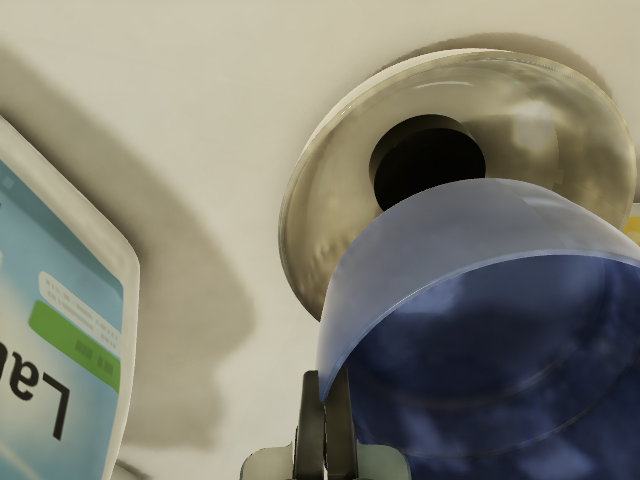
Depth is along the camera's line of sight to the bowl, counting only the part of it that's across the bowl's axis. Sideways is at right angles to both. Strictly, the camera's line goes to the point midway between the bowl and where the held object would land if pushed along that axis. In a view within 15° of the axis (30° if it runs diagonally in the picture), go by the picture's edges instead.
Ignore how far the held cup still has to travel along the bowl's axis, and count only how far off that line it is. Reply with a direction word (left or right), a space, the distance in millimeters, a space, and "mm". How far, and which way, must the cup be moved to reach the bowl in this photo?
right 9.8 mm
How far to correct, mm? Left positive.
-9.8 mm
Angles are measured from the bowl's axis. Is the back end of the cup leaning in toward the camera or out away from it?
toward
